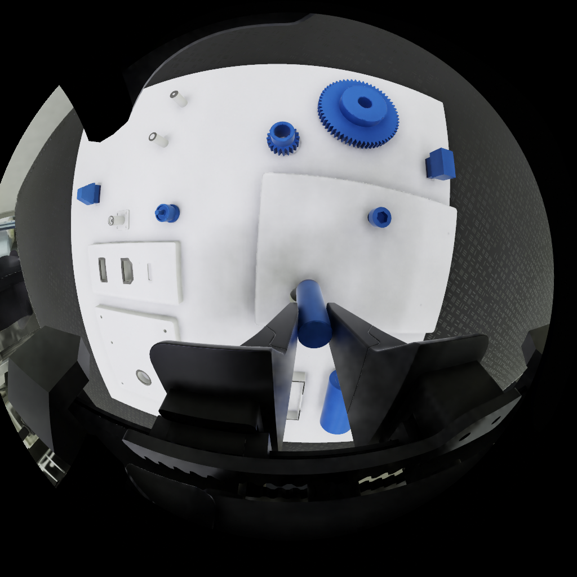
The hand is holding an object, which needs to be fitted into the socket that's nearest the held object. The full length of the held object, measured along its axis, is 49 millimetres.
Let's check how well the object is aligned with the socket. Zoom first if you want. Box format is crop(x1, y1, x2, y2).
crop(250, 240, 370, 360)
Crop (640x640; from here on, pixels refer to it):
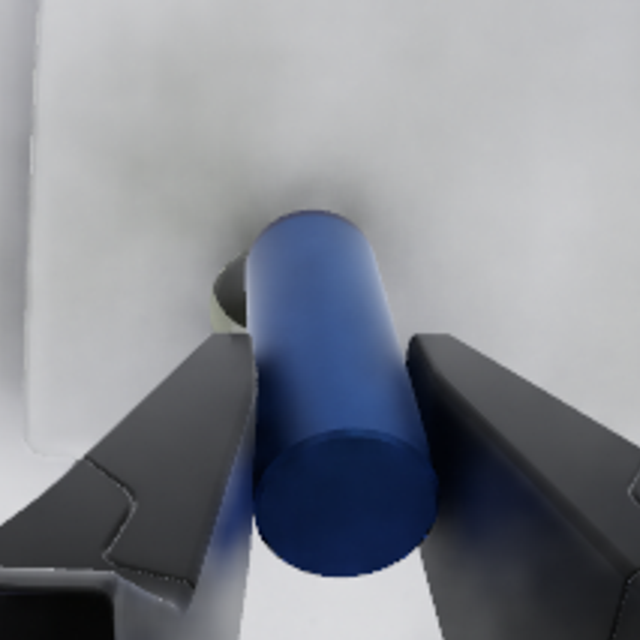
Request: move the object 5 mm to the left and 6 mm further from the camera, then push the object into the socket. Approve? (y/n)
No. Tilt the object's tail end 8 deg nearer to the camera, pivoting on its leading end. Then make that move, and guide it straight in.
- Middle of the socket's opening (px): (275, 308)
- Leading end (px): (310, 268)
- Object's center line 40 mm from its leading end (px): (339, 452)
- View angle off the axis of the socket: 19 deg
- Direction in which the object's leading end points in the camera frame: [0.02, -0.41, 0.91]
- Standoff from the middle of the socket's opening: 4 mm
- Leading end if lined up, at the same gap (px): (277, 318)
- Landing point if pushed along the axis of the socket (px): (308, 259)
